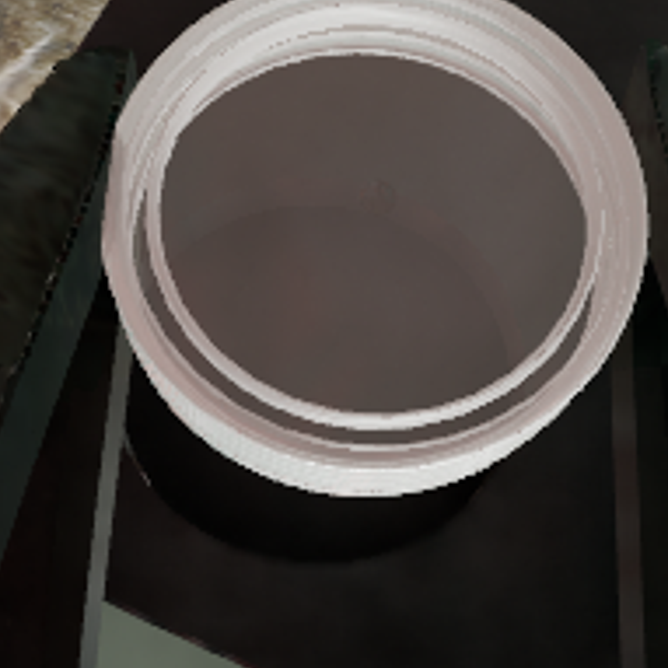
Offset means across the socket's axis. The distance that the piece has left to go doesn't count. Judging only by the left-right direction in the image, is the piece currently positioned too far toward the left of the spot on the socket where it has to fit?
No
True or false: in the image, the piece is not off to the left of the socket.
True
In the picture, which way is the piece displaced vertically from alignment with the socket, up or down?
Up
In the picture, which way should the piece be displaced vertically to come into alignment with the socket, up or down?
Down
